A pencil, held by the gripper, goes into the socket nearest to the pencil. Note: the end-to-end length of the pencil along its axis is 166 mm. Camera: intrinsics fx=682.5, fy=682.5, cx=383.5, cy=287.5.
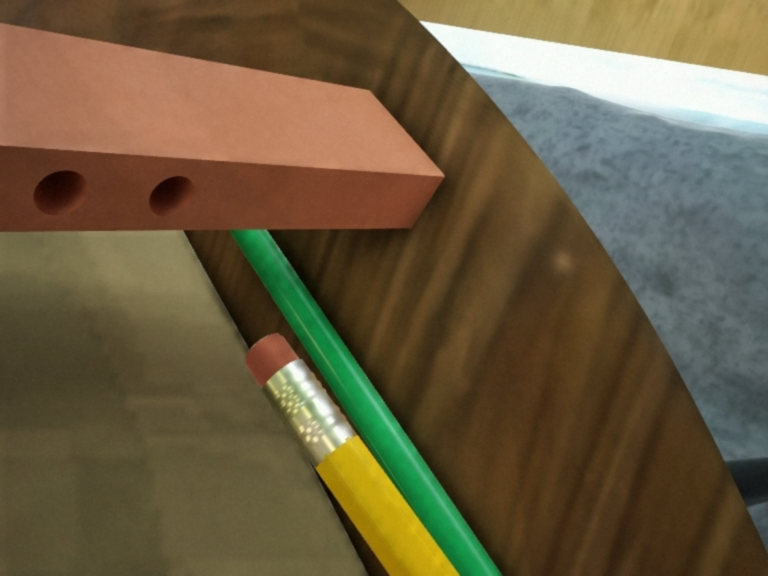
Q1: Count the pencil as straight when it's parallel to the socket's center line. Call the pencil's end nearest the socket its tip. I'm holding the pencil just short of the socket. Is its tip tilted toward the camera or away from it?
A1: Toward the camera.
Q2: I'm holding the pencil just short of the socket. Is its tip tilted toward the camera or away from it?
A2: Toward the camera.
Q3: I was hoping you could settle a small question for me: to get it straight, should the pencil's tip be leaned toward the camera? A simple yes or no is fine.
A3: No
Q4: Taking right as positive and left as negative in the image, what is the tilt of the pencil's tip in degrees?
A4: -5°
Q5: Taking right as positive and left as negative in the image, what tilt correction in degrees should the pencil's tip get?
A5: 5°
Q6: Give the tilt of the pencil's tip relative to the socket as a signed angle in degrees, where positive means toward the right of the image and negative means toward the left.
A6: -5°
